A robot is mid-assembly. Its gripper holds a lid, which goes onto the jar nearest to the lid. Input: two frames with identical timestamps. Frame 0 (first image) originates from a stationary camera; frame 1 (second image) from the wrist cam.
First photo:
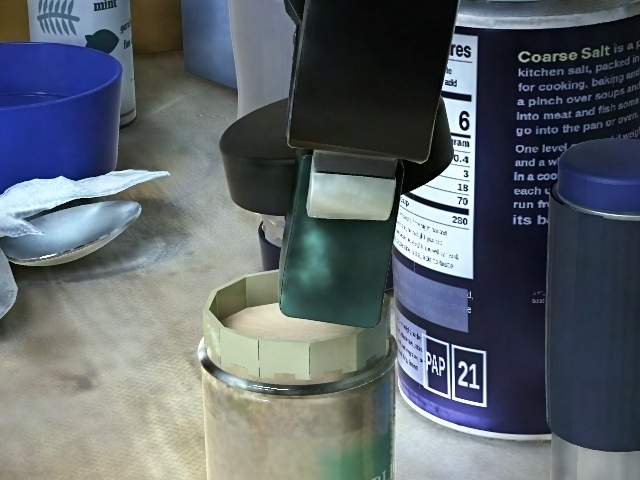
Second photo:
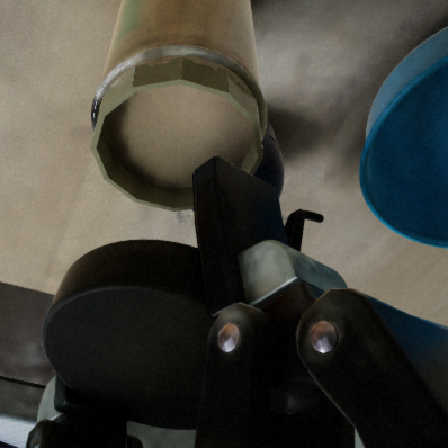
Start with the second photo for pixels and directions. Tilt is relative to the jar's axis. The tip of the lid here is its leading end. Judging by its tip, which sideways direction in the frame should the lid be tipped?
Left
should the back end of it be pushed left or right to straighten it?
right
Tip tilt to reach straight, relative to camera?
6.0° toward the camera.
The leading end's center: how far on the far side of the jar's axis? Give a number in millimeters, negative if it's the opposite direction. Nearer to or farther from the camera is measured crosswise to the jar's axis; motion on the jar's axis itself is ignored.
18.2
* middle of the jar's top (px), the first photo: (296, 303)
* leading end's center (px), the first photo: (342, 173)
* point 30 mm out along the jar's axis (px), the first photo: (294, 183)
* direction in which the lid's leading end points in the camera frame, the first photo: [0.19, 0.91, 0.37]
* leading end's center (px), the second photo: (164, 318)
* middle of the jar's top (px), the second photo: (176, 152)
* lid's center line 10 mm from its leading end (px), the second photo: (155, 354)
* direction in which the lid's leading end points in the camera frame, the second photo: [0.20, -0.60, 0.78]
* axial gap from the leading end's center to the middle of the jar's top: 37.5 mm
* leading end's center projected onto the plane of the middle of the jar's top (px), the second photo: (172, 201)
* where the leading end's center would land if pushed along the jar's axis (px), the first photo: (343, 329)
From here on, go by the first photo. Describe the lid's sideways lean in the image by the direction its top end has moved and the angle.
Left, 10.3°
